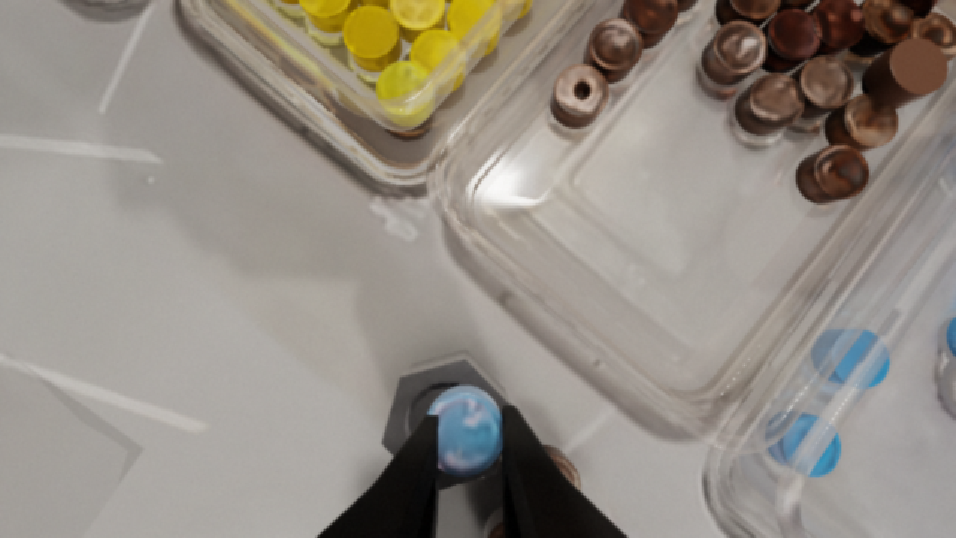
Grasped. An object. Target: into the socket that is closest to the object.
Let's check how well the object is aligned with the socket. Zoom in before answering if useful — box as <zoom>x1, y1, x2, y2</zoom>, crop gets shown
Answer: <zoom>400, 310, 590, 500</zoom>
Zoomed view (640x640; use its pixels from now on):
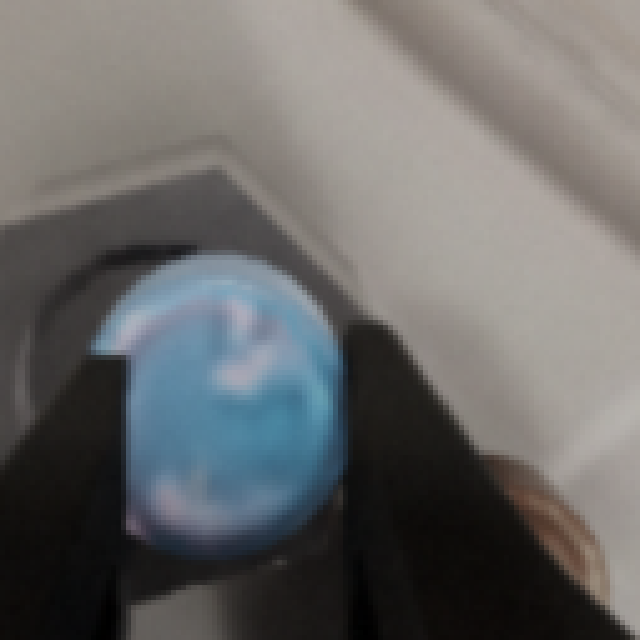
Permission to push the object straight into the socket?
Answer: Not yet. Shift the object 4.6 mm left and 2.1 mm toward the bottom of the picture. Then slide it straight in.
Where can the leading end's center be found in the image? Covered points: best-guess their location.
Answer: (216, 376)
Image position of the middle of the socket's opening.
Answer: (159, 387)
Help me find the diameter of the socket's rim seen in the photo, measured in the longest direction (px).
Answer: 295
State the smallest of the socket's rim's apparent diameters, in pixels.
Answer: 287
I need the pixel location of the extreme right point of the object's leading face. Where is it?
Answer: (341, 376)
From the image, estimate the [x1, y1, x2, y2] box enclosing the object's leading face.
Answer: [93, 251, 340, 503]
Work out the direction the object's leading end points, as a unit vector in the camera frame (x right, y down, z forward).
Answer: [-0.01, 0.10, 1.00]
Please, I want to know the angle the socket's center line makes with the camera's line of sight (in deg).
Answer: 14
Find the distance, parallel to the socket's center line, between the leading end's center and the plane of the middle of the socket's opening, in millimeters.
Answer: Hard to tell from nearly end-on: about 2 to 16 mm. A side view would help.
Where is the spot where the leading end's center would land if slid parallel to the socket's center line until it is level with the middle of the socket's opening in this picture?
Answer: (217, 361)
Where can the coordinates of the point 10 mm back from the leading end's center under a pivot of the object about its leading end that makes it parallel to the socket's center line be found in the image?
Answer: (215, 412)
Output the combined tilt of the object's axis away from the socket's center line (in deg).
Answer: 1
